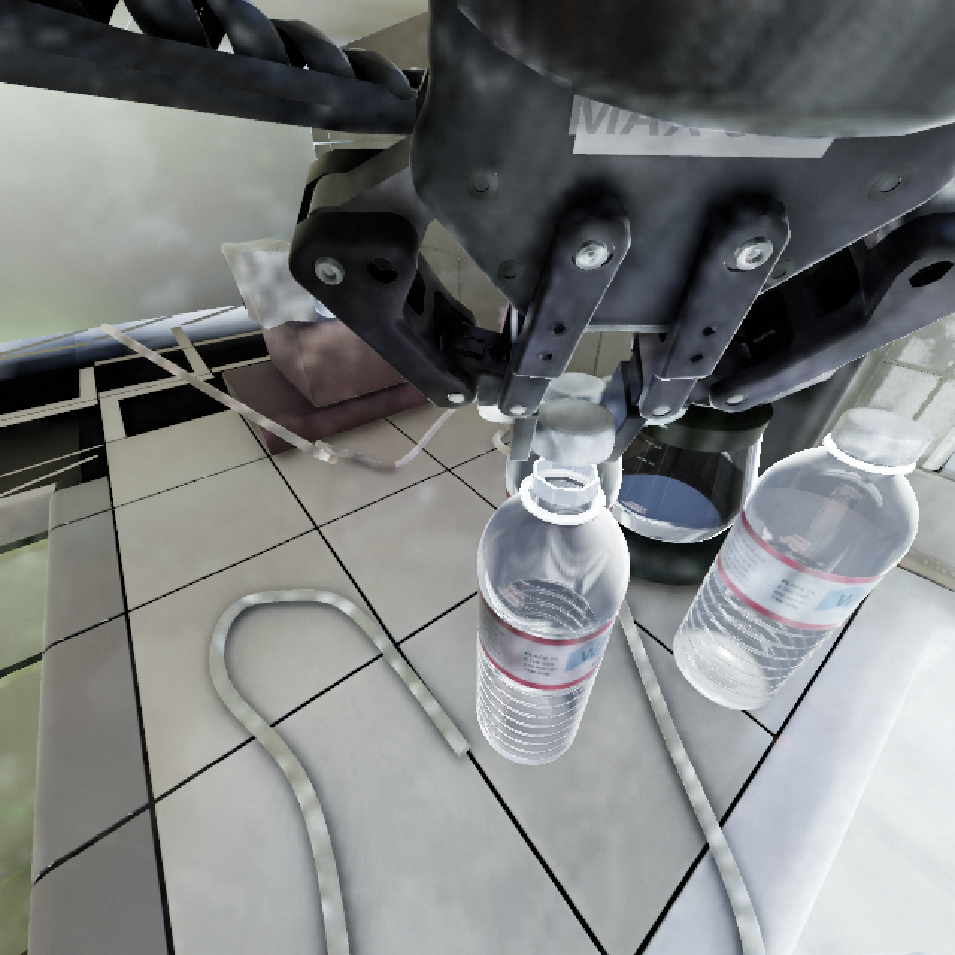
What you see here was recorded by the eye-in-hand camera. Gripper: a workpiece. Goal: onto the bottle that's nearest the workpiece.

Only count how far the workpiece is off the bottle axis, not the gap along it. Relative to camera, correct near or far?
Near
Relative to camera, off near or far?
Far
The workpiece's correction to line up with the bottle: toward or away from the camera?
Toward
